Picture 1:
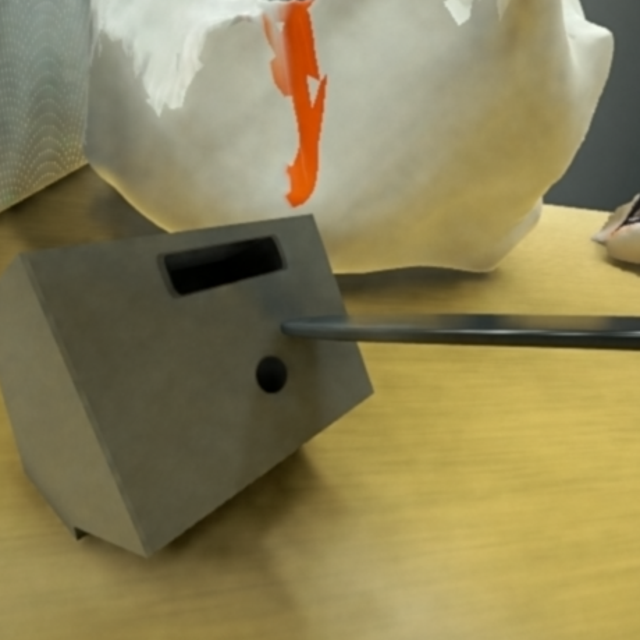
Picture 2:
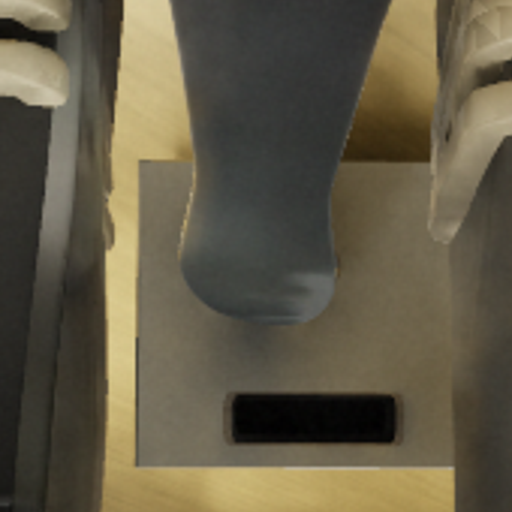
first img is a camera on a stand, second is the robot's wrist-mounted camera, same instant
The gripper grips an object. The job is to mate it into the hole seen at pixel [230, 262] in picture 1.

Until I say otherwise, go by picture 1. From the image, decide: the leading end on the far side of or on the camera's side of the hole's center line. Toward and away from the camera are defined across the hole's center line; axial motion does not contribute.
far side
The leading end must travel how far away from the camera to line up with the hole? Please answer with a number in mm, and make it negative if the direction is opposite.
-7.8
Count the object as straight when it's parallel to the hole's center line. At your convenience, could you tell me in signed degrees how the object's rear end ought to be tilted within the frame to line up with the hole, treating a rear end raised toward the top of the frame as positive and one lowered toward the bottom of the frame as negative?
+10.9°
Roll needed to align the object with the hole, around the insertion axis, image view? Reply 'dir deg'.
ccw 9.2
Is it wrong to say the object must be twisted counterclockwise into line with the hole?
No
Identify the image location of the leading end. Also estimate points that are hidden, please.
[292, 324]
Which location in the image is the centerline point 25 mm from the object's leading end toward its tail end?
[390, 326]
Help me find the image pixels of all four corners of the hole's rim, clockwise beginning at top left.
[160, 255], [273, 235], [285, 268], [176, 296]
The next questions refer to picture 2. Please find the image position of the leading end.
[256, 317]
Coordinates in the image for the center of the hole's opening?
[313, 419]
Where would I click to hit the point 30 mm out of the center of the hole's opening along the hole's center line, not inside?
[322, 433]
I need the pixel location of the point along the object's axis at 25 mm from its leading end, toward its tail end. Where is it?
[259, 275]
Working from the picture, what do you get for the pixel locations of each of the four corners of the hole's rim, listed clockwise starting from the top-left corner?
[231, 394], [396, 395], [396, 443], [231, 443]
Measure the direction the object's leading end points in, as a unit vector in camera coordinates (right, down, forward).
[-0.05, 0.25, 0.97]
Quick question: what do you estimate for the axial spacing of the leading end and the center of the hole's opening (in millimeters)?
0.5 mm
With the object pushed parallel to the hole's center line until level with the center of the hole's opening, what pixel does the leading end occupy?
[256, 317]
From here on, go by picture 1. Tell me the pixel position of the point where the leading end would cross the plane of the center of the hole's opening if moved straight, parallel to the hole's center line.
[290, 324]
